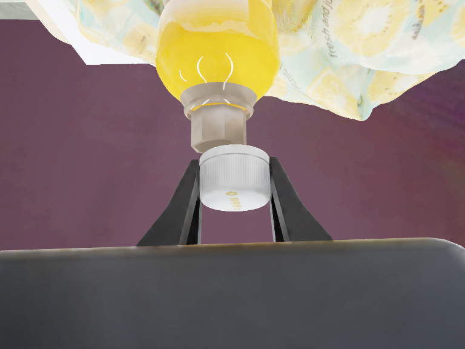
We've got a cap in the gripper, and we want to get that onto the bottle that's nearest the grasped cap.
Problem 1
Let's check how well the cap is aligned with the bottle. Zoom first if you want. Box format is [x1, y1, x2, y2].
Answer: [110, 70, 280, 240]
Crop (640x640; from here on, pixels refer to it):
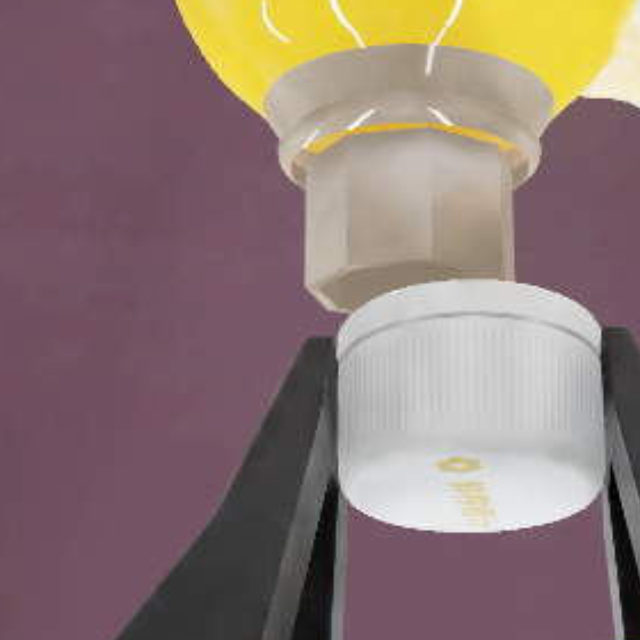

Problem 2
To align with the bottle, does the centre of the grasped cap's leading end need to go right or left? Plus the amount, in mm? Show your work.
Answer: Leading end at x=469, y=341, bottle at x=411, y=292
Gap along the axis ≈ 7.3 mm
Pushed straight on, it lands at x=468, y=282
Its miss has a component of 57.0 px right
Scale that way ≈ 8.29 px/mm
Offset = 57.0 / 8.29 = 6.9 mm
Answer: Left, 6.9 mm

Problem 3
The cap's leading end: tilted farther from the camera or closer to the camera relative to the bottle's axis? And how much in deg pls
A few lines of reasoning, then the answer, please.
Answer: Leading end at x=469, y=341
10 mm back along its center line: x=470, y=419
If it were straight, that would be at x=471, y=424
The difference has a component of 3.3 px closer to the camera
At about 1.73 px/mm, that's 3.3 / 1.73 = 1.9 mm
Its tail end leans asin(1.9 / 10) = 11° that way, so its leading end points farther from the camera
Answer: Farther, 11°
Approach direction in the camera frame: [-0.02, -0.98, 0.22]
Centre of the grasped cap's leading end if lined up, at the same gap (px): x=412, y=349
